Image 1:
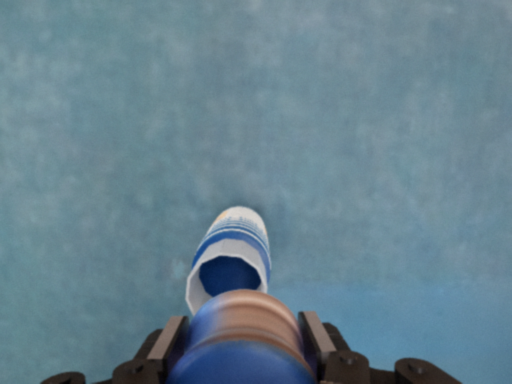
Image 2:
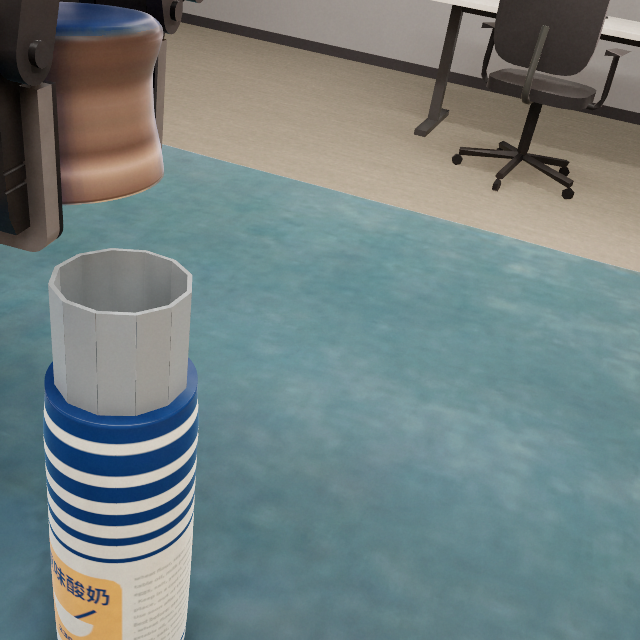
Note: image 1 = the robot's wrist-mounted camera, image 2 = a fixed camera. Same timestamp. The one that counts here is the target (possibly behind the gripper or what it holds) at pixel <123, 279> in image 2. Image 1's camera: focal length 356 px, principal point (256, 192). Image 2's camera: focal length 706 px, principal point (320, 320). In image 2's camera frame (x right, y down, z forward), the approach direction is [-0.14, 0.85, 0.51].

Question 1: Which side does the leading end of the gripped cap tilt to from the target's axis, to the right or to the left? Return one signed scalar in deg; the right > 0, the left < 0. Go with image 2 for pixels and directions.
4.2
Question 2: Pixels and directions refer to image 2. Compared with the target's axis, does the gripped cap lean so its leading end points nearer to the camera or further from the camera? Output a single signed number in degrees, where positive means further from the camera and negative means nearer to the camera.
-2.6
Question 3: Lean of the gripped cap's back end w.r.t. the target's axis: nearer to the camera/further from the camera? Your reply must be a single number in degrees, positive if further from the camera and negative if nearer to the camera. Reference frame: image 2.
2.6
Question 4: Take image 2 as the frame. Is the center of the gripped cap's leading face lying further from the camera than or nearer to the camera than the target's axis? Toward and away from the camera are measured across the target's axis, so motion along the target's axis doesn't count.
Nearer
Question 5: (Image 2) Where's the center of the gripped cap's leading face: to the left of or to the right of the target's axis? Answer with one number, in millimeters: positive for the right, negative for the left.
-13.0
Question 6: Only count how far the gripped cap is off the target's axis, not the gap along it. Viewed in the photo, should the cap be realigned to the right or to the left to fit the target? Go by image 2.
Right
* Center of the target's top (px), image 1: (226, 292)
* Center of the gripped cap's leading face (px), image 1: (244, 344)
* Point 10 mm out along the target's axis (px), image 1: (224, 300)
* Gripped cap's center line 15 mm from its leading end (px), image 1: (243, 368)
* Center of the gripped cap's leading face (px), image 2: (71, 173)
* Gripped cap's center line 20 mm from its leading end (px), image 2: (61, 93)
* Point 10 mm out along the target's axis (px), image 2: (123, 248)
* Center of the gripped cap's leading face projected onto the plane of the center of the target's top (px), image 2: (75, 285)
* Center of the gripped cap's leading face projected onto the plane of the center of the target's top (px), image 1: (246, 311)
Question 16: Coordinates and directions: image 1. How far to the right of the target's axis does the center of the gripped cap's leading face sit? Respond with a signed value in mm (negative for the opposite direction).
10.7
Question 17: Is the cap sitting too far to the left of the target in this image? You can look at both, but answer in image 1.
No
